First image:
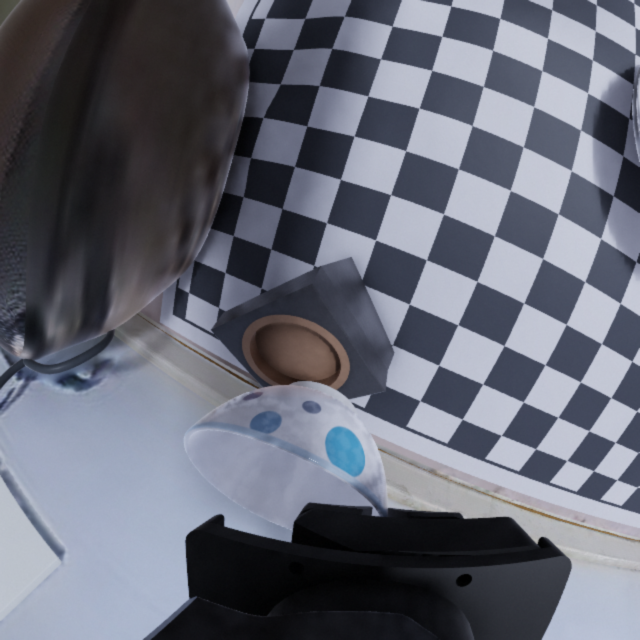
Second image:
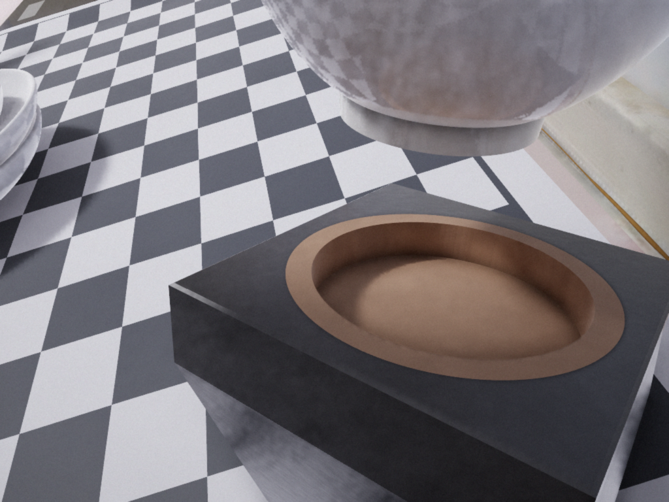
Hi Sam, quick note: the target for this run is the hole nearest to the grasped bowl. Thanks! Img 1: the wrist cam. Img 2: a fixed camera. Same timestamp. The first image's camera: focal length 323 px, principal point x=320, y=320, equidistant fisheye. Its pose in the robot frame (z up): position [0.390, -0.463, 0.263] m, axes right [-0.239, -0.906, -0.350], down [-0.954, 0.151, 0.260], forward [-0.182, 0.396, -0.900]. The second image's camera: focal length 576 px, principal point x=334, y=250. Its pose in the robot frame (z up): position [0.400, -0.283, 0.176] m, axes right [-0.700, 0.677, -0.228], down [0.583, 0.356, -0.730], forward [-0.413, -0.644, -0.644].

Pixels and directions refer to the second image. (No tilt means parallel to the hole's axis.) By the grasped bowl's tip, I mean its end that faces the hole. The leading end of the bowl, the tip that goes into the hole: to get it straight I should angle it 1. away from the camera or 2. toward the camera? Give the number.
2

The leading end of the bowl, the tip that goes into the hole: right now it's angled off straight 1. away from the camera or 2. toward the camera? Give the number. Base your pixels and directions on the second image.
1

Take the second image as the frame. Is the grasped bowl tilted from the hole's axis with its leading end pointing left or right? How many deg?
1 degree left

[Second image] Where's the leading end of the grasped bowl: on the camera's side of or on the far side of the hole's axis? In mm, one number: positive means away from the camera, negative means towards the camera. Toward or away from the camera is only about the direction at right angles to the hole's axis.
26
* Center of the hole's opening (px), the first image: x=293, y=360
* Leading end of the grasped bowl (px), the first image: x=319, y=409
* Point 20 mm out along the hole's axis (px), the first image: x=285, y=380
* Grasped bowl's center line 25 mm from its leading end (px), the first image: x=304, y=439
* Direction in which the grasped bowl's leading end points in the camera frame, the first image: [0.34, -0.55, 0.76]
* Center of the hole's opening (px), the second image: x=448, y=276
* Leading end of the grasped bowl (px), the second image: x=437, y=118
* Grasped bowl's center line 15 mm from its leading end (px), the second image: x=446, y=60
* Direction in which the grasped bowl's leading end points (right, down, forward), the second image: [-0.06, 0.84, 0.54]
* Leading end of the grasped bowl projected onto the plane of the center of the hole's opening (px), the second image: x=422, y=231
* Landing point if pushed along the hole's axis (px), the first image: x=329, y=373

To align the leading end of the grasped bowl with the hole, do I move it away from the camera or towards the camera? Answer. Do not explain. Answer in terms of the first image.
Towards
